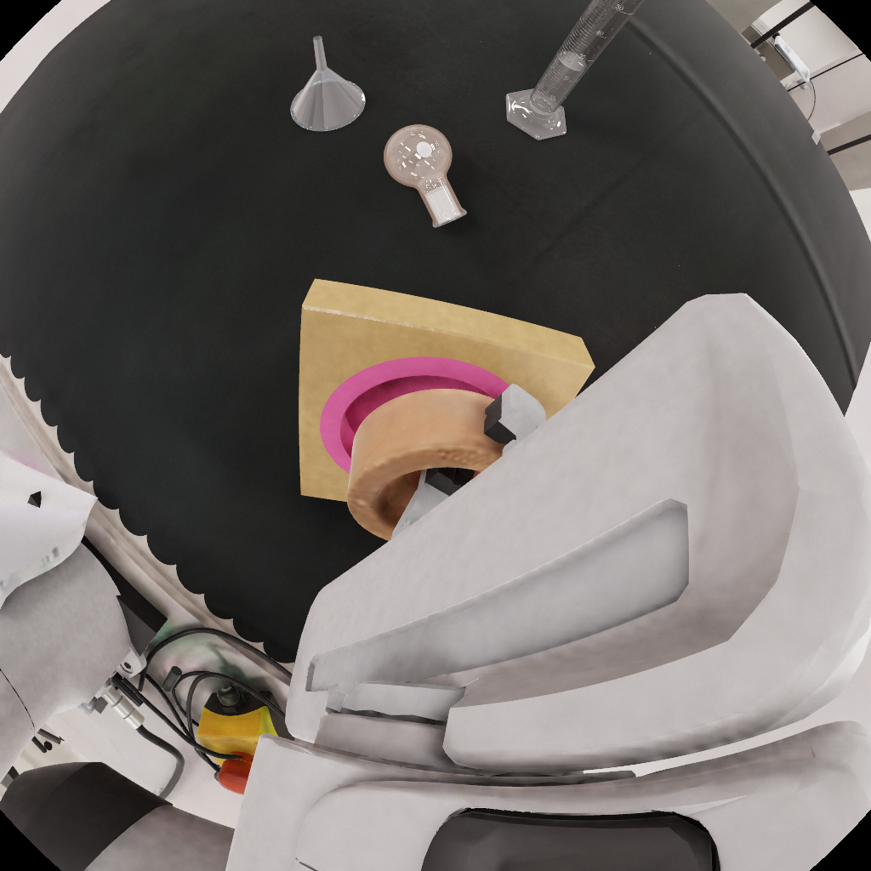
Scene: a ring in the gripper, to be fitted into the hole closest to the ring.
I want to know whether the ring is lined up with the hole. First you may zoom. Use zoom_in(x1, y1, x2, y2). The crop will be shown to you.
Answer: zoom_in(260, 160, 640, 540)
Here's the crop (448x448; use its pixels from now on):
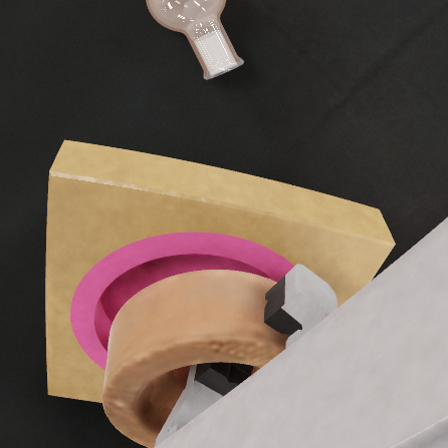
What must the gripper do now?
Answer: Move the ring 7.8 mm to the left and 10.8 mm away from the viewer. Then push it straight in.
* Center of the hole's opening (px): [194, 329]
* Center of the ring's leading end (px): [213, 344]
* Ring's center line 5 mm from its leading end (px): [214, 355]
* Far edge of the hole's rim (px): [196, 384]
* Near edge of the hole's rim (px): [191, 253]
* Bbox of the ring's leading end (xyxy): [109, 267, 316, 399]
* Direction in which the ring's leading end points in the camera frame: [-0.02, -0.75, 0.66]
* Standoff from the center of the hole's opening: 16.7 mm
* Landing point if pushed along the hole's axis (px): [212, 312]
